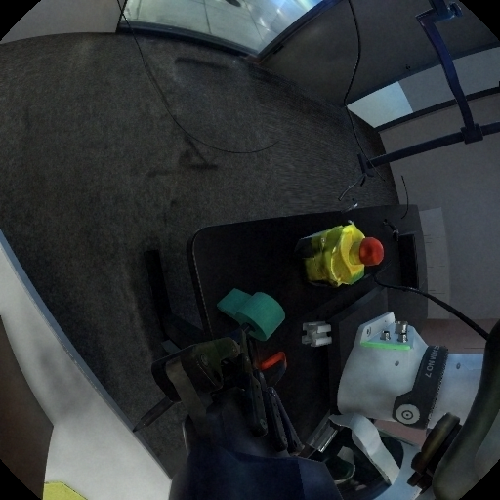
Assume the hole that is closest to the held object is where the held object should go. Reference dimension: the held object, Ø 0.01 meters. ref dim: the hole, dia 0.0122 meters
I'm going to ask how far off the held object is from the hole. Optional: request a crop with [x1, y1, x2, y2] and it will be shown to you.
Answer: [200, 270, 300, 370]
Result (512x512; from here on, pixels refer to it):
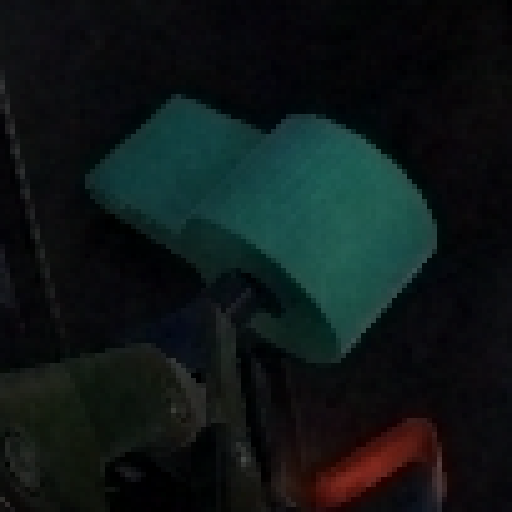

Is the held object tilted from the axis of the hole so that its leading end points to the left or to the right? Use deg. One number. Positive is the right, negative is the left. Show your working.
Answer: Leading end at (243, 288)
10 mm back along its center line: (205, 327)
If it were straight, that would be at (206, 327)
The difference has a component of 0.3 px to the left
At about 5.65 px/mm, that's 0.3 / 5.65 = 0.1 mm
Its back end leans asin(0.1 / 10) = 1° that way, so its leading end points to the right
Answer: 1

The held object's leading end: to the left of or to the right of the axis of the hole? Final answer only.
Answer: Left

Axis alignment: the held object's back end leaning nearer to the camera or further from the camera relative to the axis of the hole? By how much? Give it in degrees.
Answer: Further, 1°

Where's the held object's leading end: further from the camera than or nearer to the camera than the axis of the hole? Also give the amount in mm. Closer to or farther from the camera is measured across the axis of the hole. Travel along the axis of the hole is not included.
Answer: Hard to tell from this view: probably between 7.0 mm nearer and 5.0 mm further. A closer look or another angle would help.
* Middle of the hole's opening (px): (257, 293)
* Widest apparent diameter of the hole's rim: 67 px
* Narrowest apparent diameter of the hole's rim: 21 px
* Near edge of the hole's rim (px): (265, 285)
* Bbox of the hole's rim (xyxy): [231, 269, 283, 317]
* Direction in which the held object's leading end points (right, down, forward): [0.65, -0.55, 0.51]
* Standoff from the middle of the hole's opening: 1.3 mm
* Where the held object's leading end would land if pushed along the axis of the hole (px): (248, 283)
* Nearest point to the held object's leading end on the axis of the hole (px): (252, 298)
